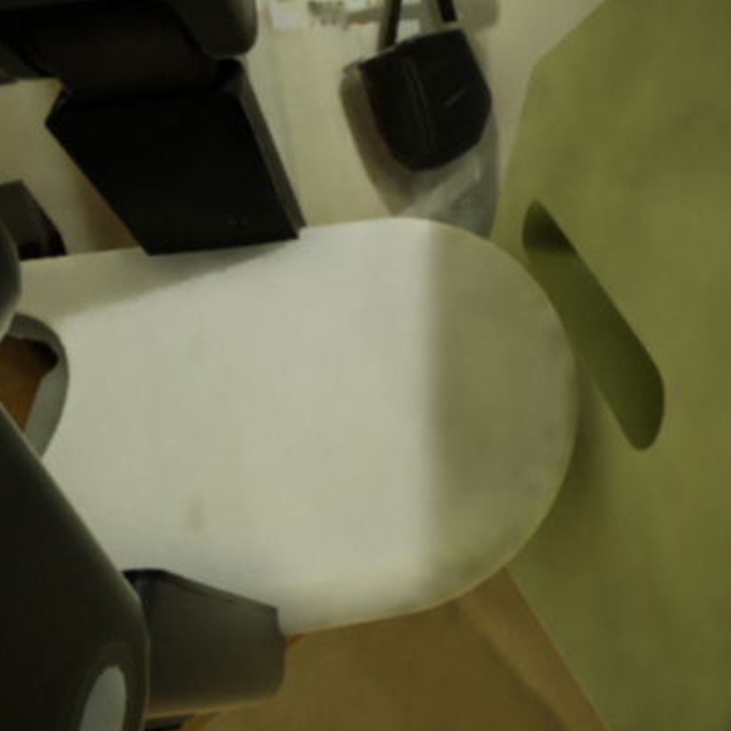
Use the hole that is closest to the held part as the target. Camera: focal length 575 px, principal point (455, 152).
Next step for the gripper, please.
Swing the held part's tail end 12° toward the top of the picture and 10° to the near side, pivoting on its leading end. Roll it 29° counterclockwise, as seen from its tail end. Shift the held part 8.2 mm toward the top of the picture and 0.9 mm to the far side. Then slide it straight in.

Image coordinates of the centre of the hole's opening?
(572, 291)

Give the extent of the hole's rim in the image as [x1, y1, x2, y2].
[522, 198, 663, 450]

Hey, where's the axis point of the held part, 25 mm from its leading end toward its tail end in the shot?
(390, 376)

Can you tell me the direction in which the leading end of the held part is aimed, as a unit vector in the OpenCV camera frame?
[0.99, -0.10, 0.10]

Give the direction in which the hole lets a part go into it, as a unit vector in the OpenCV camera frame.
[0.97, 0.15, 0.20]

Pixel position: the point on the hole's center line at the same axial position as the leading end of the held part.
(569, 291)

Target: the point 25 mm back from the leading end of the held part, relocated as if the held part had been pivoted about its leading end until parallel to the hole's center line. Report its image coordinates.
(392, 336)

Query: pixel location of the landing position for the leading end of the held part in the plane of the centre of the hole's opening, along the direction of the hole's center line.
(573, 351)
